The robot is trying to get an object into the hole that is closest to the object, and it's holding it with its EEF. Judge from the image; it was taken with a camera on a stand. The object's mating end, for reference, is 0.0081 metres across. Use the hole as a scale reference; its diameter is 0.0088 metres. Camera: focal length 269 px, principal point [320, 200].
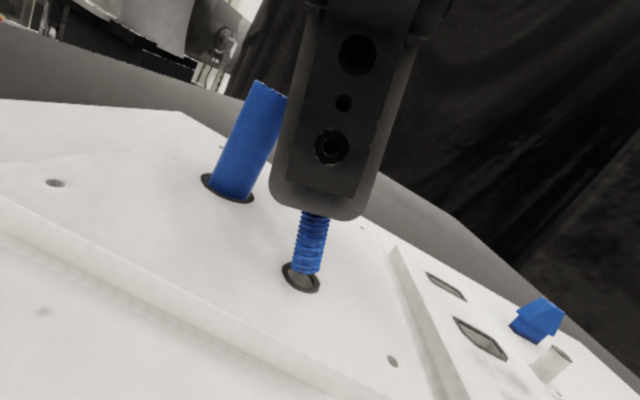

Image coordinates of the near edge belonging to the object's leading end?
[300, 274]
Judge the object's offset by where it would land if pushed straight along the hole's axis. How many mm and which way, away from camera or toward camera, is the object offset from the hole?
3 mm toward the camera.
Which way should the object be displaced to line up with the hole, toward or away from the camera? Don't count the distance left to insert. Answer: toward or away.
away
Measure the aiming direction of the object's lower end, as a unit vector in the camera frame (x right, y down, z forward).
[-0.20, 0.96, 0.21]
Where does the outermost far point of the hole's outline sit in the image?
[305, 270]
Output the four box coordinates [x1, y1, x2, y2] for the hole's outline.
[287, 266, 314, 288]
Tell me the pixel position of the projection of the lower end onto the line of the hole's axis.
[309, 264]
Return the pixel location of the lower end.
[304, 268]
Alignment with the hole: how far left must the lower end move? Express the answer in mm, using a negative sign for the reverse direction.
0
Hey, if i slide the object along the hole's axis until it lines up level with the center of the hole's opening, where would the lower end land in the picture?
[296, 280]
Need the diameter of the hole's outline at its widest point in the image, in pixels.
30 px
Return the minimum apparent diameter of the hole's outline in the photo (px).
16 px
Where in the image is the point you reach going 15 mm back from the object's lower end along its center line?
[315, 217]
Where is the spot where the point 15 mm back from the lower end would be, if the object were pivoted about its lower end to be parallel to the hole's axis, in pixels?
[332, 225]
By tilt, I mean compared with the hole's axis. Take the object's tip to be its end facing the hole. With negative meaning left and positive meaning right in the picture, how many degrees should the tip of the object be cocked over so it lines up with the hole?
-19°
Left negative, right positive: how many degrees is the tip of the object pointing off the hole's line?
19°
